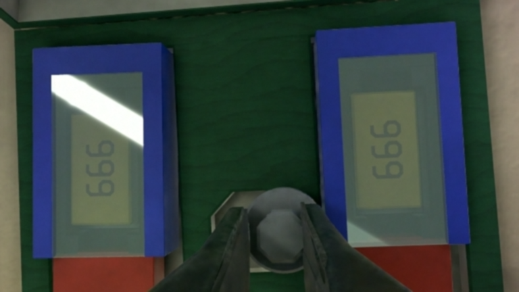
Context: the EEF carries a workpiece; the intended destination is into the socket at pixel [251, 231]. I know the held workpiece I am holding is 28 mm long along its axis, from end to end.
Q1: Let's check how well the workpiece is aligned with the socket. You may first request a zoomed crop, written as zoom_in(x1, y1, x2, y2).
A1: zoom_in(170, 32, 430, 292)
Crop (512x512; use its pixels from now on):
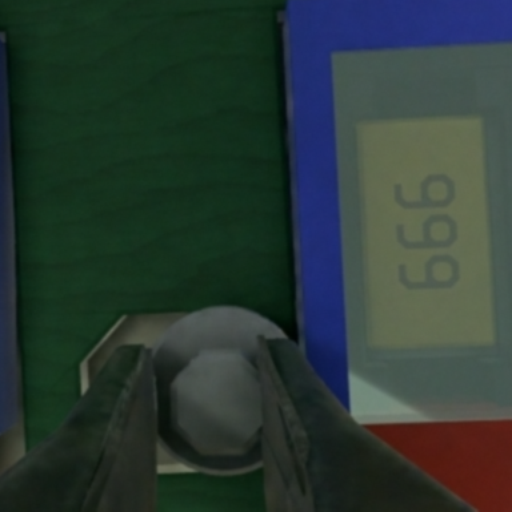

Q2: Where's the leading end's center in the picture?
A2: (224, 383)

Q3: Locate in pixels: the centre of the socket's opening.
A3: (159, 393)

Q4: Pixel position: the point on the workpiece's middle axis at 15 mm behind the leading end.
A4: (222, 393)

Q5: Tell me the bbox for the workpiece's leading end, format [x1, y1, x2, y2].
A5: [147, 305, 302, 461]

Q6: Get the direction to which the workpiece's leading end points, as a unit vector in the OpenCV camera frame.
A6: [0.07, 0.05, 1.00]

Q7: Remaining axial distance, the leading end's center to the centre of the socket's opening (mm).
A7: Hard to tell when looking along the axis: about 5 to 24 mm. A side view would help.

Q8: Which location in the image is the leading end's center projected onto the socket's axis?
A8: (152, 403)

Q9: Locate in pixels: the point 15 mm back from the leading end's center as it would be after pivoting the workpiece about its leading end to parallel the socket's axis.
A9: (222, 393)

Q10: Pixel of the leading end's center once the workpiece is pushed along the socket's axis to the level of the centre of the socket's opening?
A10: (226, 375)

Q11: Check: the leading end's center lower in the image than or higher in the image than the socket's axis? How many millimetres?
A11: 3.5 mm higher

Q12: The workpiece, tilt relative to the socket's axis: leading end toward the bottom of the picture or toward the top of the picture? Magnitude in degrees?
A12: 0 degrees
